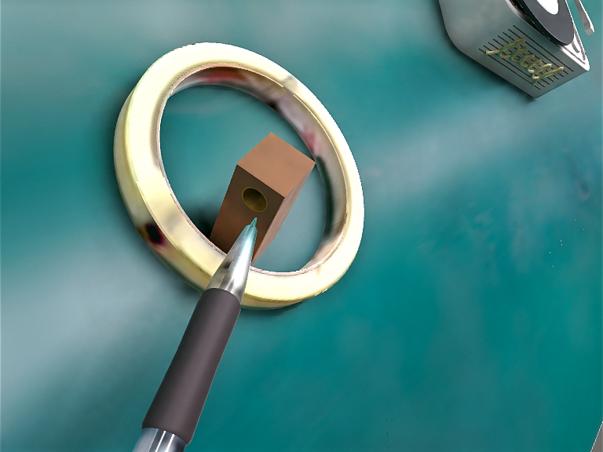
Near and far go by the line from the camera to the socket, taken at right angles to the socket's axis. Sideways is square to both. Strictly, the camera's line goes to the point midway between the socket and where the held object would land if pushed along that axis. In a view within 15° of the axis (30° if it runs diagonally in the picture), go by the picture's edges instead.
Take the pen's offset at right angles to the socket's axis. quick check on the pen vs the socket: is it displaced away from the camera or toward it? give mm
toward the camera, 3.5 mm

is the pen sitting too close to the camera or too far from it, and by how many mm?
too close to the camera, 3.5 mm

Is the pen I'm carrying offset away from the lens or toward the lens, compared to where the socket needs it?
It's offset toward the lens.

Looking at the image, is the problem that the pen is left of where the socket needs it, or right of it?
It's right of it.

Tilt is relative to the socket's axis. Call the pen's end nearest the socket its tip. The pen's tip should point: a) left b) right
b

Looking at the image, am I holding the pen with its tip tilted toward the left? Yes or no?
Yes

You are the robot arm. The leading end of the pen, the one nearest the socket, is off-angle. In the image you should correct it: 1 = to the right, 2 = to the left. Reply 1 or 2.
1
